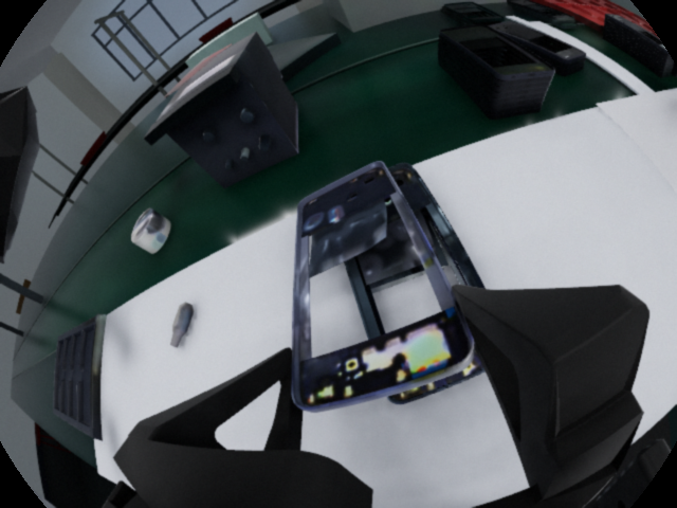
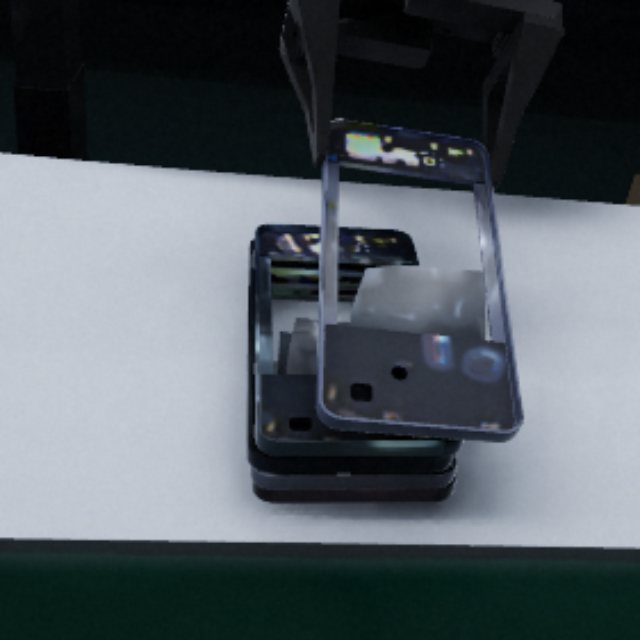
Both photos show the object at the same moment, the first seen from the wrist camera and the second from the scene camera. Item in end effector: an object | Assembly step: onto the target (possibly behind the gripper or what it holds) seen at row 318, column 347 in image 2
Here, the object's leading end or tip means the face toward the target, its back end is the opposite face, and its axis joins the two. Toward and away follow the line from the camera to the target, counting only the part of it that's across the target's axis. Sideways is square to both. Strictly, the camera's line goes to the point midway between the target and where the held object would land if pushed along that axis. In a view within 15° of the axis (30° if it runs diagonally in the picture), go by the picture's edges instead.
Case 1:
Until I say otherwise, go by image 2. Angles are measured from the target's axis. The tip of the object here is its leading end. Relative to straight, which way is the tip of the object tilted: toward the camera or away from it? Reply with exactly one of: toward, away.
away

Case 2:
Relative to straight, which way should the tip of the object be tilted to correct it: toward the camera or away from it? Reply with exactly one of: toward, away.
toward
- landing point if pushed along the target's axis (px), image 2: (403, 325)

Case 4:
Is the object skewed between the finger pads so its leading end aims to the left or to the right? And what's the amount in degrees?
Can't tell exactly from this view: somewhere between 9° left and 22° right. I'd look again from closer, or from another side.
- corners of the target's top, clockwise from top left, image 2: (253, 223), (411, 231), (470, 444), (254, 444)
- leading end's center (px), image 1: (356, 253)
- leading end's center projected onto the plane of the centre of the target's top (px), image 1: (369, 271)
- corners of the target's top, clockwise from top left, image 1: (322, 198), (408, 159), (516, 357), (389, 409)
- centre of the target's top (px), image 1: (405, 262)
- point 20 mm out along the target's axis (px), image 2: (351, 279)
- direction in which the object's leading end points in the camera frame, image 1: [0.47, 0.63, 0.62]
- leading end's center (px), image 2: (411, 270)

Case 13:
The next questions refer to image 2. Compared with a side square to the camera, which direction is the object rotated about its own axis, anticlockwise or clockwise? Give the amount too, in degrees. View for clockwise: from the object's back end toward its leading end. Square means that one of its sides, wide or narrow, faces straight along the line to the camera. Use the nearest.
anticlockwise, 16°

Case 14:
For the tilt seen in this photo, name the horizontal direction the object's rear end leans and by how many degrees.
Right, 6°

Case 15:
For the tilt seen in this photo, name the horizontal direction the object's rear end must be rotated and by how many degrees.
Left, 6°

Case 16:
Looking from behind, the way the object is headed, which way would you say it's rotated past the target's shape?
Clockwise.
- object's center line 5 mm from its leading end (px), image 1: (352, 248)
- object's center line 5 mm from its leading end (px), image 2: (414, 262)
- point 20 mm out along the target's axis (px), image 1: (400, 248)
